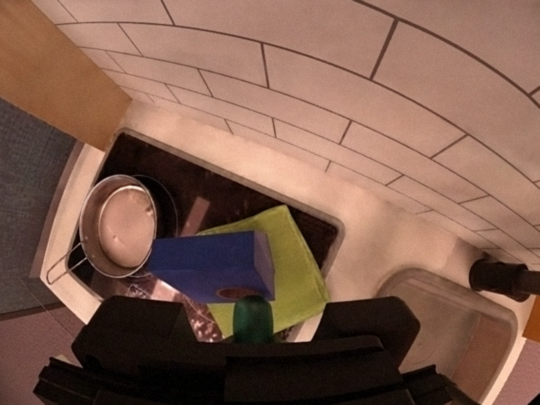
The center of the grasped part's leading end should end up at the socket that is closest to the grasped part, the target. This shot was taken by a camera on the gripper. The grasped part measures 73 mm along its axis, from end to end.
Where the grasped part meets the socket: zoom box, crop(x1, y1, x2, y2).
crop(200, 260, 310, 370)
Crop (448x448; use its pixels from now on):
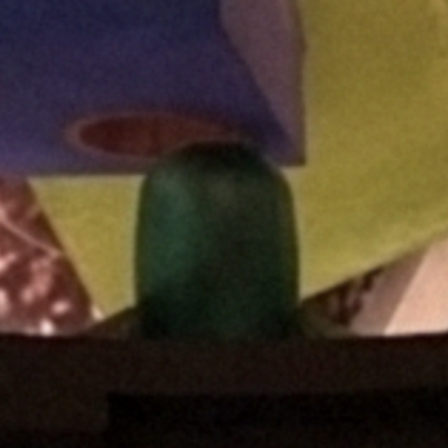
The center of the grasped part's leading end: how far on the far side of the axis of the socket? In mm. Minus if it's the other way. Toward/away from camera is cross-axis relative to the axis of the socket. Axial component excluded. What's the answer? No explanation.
-2.9
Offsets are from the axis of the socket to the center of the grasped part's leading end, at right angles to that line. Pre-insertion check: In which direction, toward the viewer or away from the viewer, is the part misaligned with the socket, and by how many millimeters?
Toward the viewer, 2.9 mm
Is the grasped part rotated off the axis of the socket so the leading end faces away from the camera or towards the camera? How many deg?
Away, 1 degree
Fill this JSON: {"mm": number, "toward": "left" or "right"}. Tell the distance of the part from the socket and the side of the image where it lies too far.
{"mm": 9.5, "toward": "right"}
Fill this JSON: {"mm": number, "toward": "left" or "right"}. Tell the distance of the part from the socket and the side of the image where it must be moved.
{"mm": 9.5, "toward": "left"}
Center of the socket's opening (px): [157, 139]
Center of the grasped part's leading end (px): [214, 140]
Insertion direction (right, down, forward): [-0.03, -0.81, 0.58]
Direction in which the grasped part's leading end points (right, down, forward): [-0.02, -0.81, 0.59]
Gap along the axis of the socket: 0.9 mm
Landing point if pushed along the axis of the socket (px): [214, 135]
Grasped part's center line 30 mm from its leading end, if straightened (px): [216, 319]
